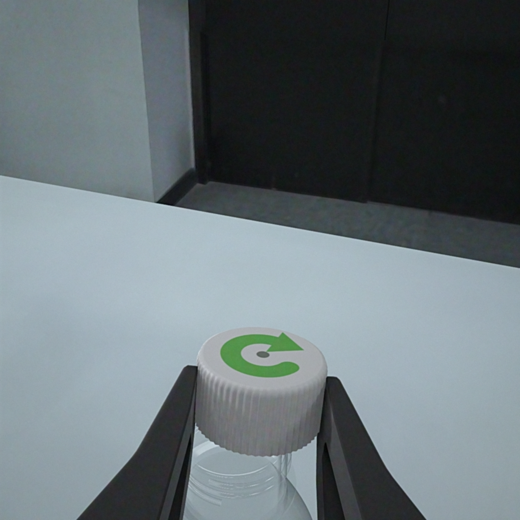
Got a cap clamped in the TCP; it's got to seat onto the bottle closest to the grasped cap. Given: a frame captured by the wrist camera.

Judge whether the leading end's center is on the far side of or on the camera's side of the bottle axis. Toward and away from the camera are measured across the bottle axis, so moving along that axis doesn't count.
Far side
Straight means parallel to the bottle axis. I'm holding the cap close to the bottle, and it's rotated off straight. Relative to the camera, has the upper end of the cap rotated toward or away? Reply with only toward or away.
away
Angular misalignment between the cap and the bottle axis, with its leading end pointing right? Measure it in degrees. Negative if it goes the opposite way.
-4
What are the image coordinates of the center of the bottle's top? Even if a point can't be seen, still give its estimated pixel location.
(233, 434)
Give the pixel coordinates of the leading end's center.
(257, 414)
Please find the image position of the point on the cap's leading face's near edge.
(259, 456)
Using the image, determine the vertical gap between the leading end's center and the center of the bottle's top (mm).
5
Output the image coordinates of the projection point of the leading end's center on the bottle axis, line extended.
(233, 419)
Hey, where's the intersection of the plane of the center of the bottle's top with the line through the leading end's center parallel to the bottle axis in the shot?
(256, 429)
